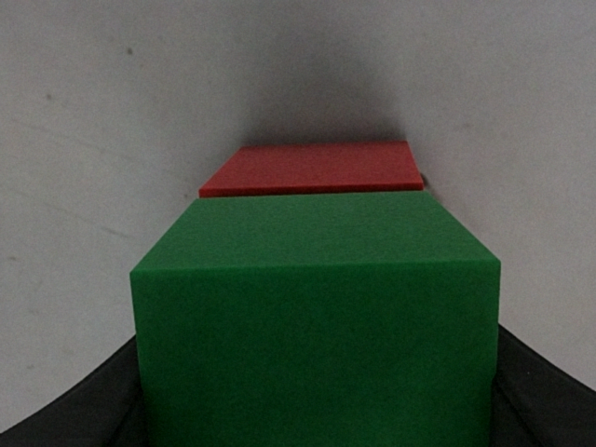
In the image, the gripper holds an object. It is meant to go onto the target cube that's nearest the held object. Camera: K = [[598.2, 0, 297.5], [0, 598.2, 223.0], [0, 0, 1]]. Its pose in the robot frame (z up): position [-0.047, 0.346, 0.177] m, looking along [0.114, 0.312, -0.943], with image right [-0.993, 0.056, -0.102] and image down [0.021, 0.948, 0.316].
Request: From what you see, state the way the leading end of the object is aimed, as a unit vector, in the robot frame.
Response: [0.09, 0.08, -0.99]
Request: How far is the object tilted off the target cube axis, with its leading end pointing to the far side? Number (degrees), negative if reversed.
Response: 5
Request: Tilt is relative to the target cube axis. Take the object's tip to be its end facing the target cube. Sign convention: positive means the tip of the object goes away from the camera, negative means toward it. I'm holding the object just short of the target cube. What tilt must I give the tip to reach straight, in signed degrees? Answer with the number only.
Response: -5
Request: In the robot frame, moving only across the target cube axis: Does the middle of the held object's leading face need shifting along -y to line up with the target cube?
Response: Yes
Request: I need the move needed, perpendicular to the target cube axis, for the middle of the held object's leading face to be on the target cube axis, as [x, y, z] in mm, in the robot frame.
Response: [0.5, -0.6, 0.0]
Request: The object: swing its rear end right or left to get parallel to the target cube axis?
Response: Left
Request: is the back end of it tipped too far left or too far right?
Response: right
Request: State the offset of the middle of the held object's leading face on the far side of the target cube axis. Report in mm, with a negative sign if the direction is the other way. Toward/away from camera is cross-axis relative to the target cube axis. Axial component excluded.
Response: 0.5
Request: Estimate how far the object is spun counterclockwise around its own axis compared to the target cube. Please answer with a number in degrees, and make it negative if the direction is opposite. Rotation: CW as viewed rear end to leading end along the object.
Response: -1
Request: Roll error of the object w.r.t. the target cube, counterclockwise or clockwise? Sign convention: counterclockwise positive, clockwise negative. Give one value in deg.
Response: -1
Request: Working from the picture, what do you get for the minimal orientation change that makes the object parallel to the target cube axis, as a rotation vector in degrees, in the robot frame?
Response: [-4, 5, 0]
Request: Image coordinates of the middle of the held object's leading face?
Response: [314, 303]
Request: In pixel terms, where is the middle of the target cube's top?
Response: [313, 290]
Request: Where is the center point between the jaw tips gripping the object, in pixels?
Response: [316, 342]
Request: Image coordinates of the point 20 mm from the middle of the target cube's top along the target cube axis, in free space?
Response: [306, 331]
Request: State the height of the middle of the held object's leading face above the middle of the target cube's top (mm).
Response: 5.7 mm
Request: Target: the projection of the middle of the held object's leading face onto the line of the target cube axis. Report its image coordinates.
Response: [311, 300]
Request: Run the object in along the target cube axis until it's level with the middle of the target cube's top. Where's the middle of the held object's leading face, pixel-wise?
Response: [316, 292]
